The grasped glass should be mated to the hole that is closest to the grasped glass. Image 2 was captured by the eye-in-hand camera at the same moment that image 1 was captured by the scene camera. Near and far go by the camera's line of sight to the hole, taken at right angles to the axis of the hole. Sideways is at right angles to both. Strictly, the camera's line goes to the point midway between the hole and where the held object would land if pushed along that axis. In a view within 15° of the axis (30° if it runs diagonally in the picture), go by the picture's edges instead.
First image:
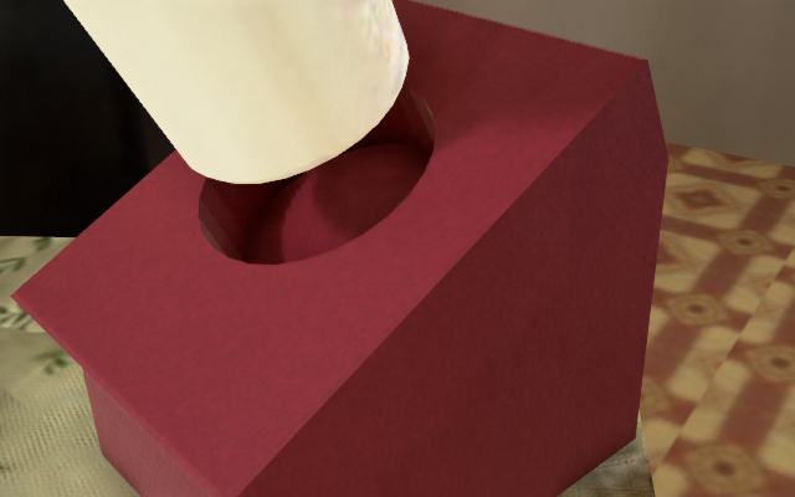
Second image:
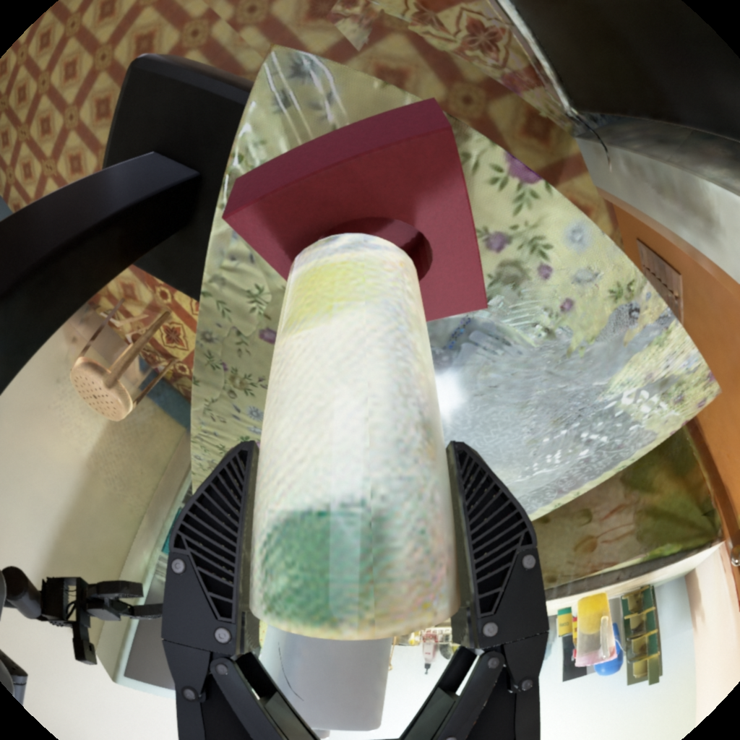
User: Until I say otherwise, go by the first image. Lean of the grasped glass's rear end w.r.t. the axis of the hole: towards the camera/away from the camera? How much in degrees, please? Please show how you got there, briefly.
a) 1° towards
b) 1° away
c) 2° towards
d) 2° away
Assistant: If it were straight, the grasped glass would be seen about 58° from end-on
It's seen about 60° from end-on
Its rear end leans 60 - 58 = 2° away from the camera, so its leading end points towards the camera
=> d

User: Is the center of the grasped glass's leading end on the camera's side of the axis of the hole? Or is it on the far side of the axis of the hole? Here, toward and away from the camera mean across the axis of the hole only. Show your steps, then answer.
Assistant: The first image: leading end at x=296, y=103, hole at x=313, y=164
The second image: leading end at x=352, y=275, hole at x=371, y=263
Let g be the gap along the axis, d the offset away from the first image's camera, and s the offset to the right in the first image
s ≈ 3.5 mm
In the first image it looks 13.6 mm out along the axis: 0.81 g + 0.59 d - 0.01 s = 13.6
In the second image it looks -8.5 mm across the axis (right is positive): -1.0 d + 0.07 s = -8.5
Solving: g = 10.5 mm, d = 8.7 mm
=> far side

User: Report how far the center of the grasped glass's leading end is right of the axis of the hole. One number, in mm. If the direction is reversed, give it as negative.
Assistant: 3.5

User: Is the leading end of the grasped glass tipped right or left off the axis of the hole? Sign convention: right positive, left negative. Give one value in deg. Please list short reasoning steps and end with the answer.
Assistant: Leading end at x=296, y=103
20 mm back along its center line: x=257, y=30
If it were straight, that would be at x=256, y=32
The difference has a component of 1.6 px right
At about 4.77 px/mm, that's 1.6 / 4.77 = 0.3 mm
Its rear end leans asin(0.3 / 20) = 1° that way, so its leading end points left
=> -1
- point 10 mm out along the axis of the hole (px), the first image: x=294, y=132
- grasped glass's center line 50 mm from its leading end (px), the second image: x=352, y=381
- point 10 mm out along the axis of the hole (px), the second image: x=372, y=279
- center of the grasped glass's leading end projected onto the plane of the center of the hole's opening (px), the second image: x=352, y=258
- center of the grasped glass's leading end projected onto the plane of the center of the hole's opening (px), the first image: x=315, y=137

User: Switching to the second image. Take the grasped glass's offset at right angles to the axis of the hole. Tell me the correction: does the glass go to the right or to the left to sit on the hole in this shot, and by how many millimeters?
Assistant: To the right, 8.7 millimeters

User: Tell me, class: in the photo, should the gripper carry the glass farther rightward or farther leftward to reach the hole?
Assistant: It should carry it farther rightward.

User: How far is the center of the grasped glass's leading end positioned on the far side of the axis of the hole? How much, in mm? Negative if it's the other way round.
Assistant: -3.8
